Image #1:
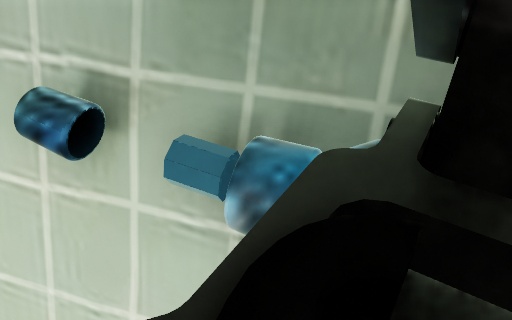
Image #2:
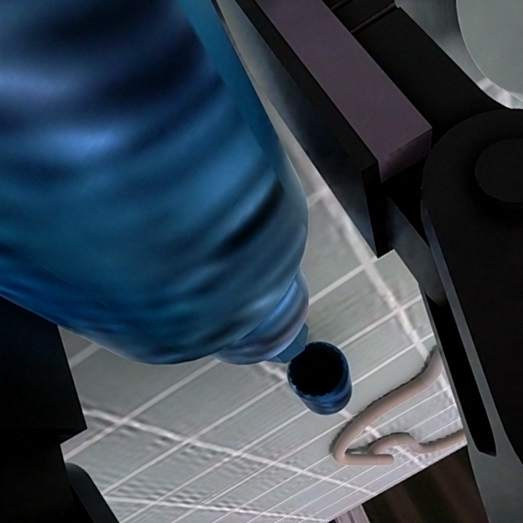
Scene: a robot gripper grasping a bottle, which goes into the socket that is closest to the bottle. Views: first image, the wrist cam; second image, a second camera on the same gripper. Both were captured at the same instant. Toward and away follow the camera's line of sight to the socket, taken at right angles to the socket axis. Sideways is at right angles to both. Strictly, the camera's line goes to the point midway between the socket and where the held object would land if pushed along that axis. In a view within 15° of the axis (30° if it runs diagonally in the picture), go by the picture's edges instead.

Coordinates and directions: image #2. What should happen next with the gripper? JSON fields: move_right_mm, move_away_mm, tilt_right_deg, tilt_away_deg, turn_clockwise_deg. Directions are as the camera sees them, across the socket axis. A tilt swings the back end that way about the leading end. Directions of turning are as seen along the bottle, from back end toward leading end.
{"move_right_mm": 4.5, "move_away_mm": 1.1, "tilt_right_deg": 6, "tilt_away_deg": 4, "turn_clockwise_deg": 0}
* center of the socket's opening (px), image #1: (86, 133)
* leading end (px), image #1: (177, 158)
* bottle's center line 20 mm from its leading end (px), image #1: (240, 180)
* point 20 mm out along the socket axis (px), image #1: (143, 158)
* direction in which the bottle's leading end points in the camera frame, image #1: [-0.92, -0.29, 0.27]
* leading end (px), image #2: (280, 335)
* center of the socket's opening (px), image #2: (316, 368)
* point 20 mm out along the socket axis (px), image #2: (303, 341)
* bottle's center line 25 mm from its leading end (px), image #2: (244, 298)
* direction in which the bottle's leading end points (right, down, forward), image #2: [0.33, 0.44, 0.84]
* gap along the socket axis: 31 mm
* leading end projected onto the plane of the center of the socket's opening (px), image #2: (304, 378)
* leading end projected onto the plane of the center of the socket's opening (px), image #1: (86, 120)

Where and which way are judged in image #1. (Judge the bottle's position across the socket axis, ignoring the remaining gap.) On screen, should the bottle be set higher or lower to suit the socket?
lower

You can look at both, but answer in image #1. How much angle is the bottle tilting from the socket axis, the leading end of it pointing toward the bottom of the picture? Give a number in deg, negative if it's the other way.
4

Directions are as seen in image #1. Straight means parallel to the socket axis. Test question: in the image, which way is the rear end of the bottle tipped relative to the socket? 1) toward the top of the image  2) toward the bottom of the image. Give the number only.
1

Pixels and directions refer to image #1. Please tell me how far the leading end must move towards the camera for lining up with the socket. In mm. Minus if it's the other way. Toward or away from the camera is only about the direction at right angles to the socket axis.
-3

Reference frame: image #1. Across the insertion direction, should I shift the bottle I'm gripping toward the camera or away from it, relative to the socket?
I should shift it away from the camera.
